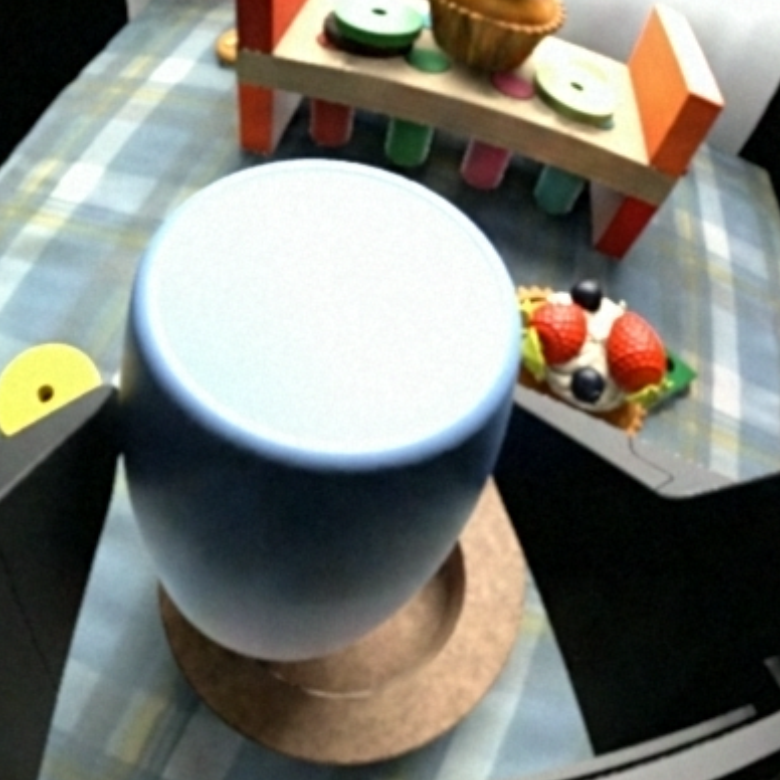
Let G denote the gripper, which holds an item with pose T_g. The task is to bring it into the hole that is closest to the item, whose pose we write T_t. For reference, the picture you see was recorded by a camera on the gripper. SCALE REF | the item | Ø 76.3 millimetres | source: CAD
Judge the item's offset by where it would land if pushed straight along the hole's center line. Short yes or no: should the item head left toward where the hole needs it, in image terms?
No
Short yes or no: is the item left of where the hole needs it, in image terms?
Yes
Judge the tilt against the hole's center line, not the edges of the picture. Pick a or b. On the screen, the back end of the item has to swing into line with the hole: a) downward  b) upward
a
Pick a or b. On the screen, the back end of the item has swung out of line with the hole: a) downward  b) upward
b
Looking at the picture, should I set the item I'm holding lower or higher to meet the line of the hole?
lower
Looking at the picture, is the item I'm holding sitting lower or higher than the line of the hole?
higher
